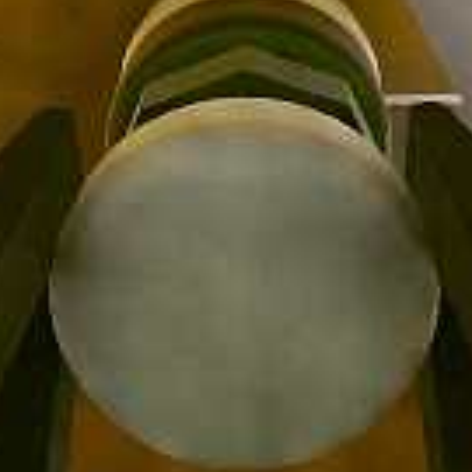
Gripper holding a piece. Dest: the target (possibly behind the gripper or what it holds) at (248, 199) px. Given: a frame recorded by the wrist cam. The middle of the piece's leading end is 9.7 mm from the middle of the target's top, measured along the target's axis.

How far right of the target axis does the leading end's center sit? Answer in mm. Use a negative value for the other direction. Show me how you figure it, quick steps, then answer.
Leading end at (245, 272), target at (248, 199)
Gap along the axis ≈ 9.7 mm
Pushed straight on, it lands at (245, 219)
Its miss has a component of 2.1 px left
Scale that way ≈ 10.46 px/mm
Offset = 2.1 / 10.46 = 0.2 mm
So: -0.2

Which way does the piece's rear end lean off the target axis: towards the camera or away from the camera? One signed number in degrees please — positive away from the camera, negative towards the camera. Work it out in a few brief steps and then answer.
If it were straight, the piece would be seen about 33° from end-on
It's seen about 21° from end-on
Its rear end leans 33 - 21 = 12° towards the camera, so its leading end points away from the camera
So: -12

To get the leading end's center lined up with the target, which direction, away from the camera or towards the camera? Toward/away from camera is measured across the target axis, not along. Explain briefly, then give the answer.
Leading end at (245, 272), target at (248, 199)
Gap along the axis ≈ 9.7 mm
Pushed straight on, it lands at (245, 219)
Its miss has a component of 20.1 px away from the camera
Scale that way ≈ 8.87 px/mm
Offset = 20.1 / 8.87 = 2.3 mm
So: Towards
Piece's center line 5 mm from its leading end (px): (244, 292)
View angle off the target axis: 29 degrees
